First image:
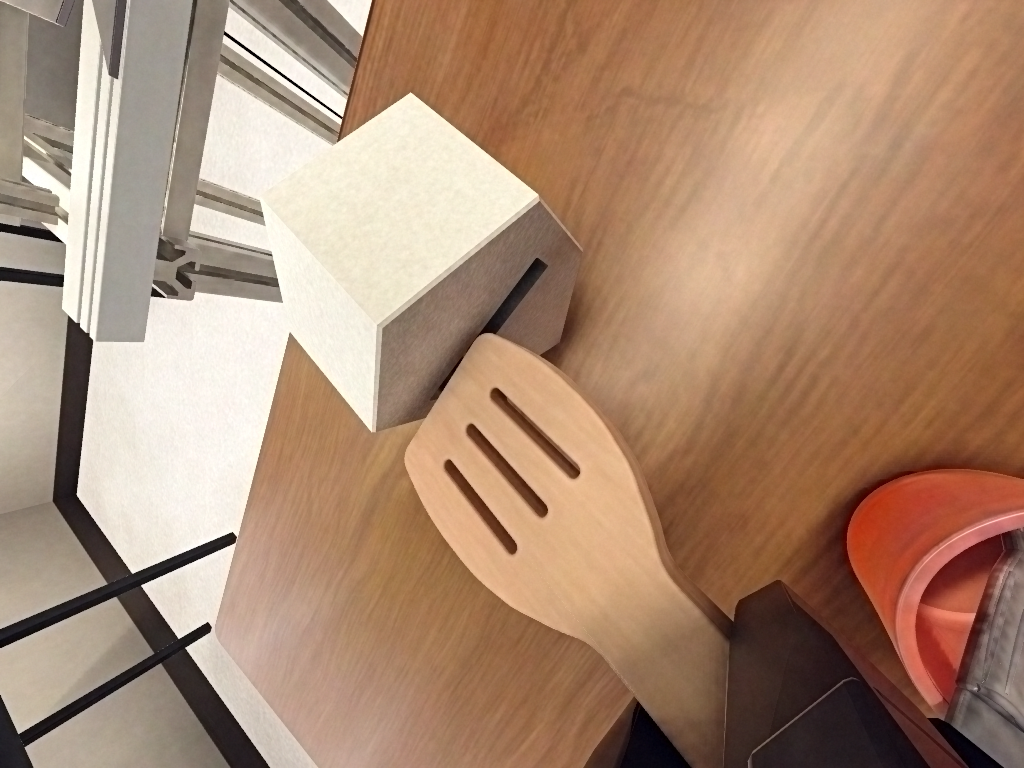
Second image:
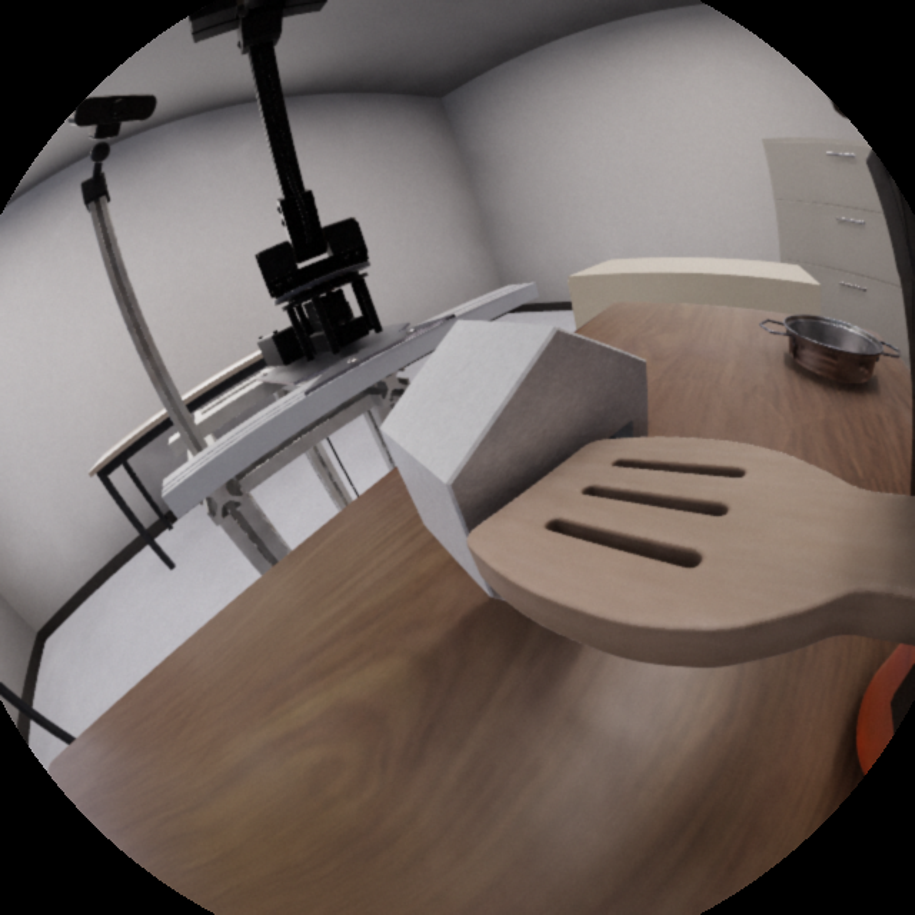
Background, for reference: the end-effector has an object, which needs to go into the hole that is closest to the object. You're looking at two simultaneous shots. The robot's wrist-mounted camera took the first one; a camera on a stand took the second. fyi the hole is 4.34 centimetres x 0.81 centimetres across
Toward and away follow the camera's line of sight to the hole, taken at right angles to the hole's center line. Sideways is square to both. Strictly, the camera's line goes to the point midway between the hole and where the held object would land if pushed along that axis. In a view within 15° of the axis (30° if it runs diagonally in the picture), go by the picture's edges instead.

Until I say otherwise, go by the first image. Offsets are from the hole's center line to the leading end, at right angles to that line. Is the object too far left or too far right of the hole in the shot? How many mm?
Left, 16 mm
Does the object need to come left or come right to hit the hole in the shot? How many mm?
Right, 16 mm
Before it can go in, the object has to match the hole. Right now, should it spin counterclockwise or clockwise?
counterclockwise
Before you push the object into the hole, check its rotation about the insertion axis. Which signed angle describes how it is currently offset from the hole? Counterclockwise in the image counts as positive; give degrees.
-4°
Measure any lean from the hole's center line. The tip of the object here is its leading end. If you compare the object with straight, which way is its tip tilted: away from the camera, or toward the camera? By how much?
Away from the camera, 16 degrees
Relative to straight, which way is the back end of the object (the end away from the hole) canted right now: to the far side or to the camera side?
Camera side
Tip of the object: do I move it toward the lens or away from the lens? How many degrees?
Toward the lens, 16°
